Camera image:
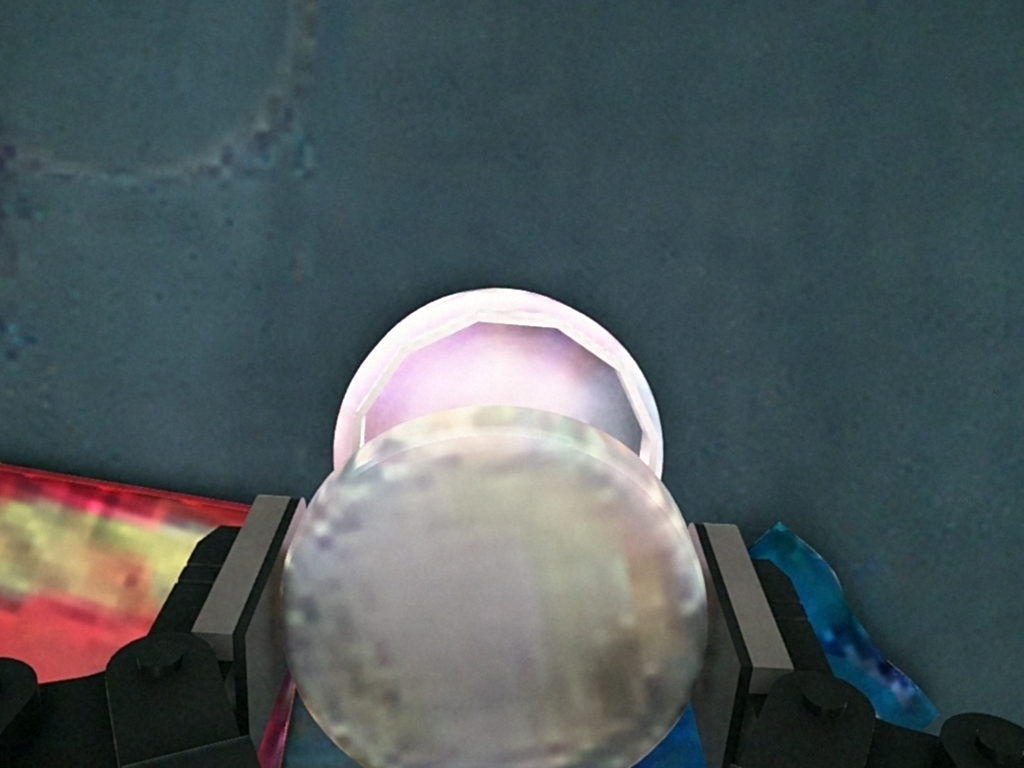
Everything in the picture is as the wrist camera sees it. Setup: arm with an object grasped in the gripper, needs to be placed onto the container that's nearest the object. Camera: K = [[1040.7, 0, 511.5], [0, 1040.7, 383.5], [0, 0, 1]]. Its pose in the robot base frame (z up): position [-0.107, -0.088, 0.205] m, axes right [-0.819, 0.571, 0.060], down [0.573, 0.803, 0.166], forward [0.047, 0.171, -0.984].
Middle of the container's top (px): x=505, y=468
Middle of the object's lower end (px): x=495, y=597
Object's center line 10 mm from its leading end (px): x=493, y=635
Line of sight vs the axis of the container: 14.6 degrees
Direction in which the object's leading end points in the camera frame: [0.01, -0.32, 0.95]
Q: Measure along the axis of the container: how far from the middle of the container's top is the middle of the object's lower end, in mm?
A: Unclear from nearly end-on: about 15 to 34 mm. A side view would settle it.
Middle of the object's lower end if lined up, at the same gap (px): x=516, y=519
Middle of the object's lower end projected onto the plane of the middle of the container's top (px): x=487, y=534
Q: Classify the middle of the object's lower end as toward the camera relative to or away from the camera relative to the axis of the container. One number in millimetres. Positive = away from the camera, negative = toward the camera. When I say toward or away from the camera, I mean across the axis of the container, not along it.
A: 11
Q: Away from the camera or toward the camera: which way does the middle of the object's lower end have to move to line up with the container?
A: Toward
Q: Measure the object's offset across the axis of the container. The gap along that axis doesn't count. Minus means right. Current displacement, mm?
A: 5 mm
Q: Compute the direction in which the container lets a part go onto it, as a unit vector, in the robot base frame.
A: [0.00, 0.00, -1.00]
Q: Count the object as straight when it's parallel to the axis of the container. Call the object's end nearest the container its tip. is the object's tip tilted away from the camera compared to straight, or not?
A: no
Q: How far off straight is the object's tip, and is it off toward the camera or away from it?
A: 8.3°, toward the camera
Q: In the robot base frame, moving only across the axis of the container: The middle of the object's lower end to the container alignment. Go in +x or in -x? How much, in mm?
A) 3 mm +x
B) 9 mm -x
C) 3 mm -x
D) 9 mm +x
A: B
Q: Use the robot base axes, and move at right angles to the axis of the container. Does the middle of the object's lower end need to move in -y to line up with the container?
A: Yes
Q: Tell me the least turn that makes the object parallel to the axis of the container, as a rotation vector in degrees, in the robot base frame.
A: [5, -8, 0]
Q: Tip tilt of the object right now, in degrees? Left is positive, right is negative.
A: -5.3°
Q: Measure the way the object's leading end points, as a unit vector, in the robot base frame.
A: [-0.15, -0.09, -0.99]
